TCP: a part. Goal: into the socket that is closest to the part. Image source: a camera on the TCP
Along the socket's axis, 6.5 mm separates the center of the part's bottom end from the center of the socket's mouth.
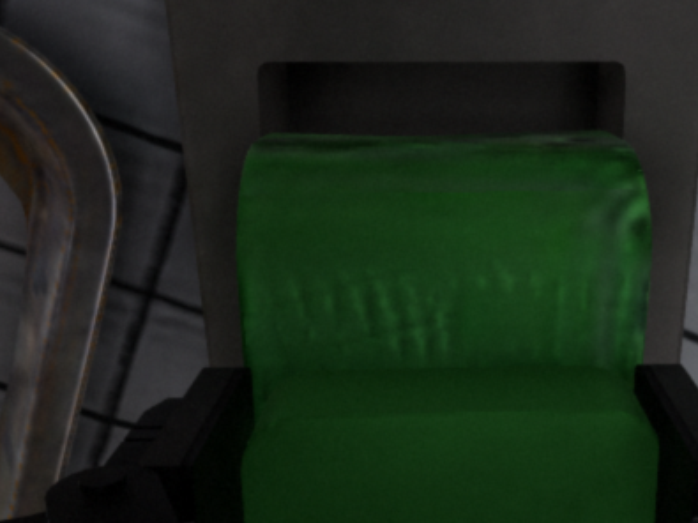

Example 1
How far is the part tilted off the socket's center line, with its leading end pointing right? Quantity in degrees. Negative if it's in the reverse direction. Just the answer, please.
-1
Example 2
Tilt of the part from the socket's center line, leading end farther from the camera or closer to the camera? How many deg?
8° farther
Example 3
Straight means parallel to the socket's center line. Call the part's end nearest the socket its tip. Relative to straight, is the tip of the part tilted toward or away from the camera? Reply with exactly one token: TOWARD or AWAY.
AWAY
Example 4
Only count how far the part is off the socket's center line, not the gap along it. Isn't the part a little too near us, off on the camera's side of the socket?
No
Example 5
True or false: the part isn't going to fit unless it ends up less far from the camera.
True
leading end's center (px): [439, 297]
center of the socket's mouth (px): [443, 234]
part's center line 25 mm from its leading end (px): [439, 337]
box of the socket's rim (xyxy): [253, 60, 627, 385]
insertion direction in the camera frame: [-0.02, -0.40, 0.92]
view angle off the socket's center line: 20°
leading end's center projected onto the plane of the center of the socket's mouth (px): [439, 283]
